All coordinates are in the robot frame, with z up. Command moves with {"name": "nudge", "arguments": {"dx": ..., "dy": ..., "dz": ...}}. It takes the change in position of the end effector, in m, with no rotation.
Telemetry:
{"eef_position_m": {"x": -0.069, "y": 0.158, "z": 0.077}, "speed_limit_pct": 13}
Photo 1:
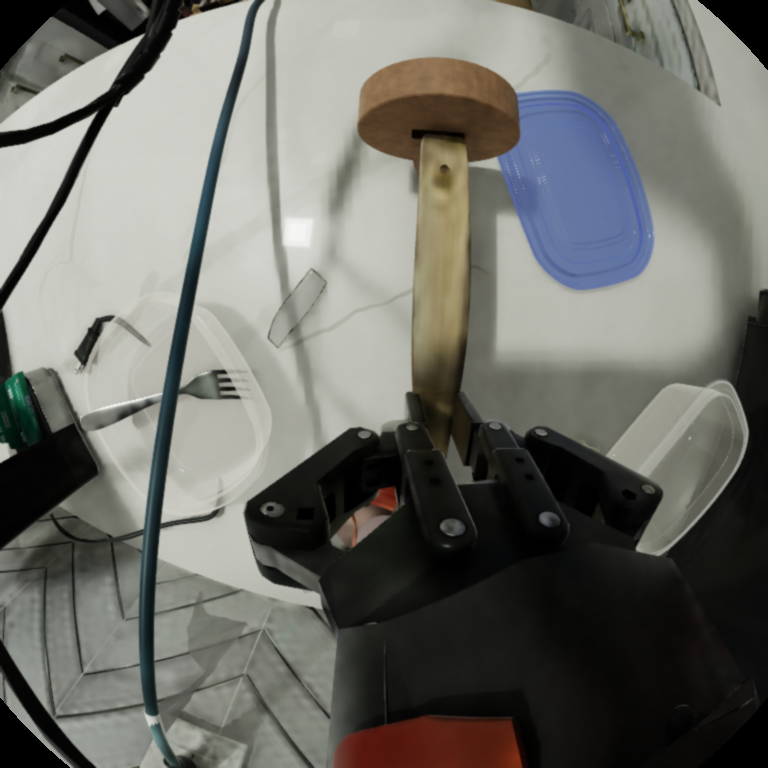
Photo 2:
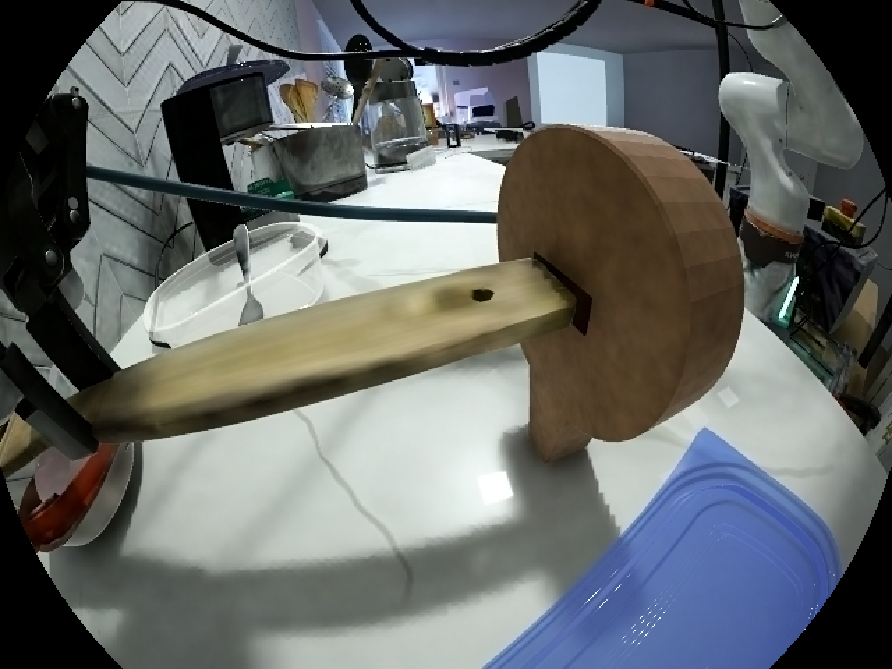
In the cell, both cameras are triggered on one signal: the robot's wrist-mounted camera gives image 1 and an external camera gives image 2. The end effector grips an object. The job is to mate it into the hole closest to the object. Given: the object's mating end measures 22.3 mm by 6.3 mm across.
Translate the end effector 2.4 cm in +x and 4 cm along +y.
{"name": "nudge", "arguments": {"dx": 0.024, "dy": 0.040, "dz": 0.000}}
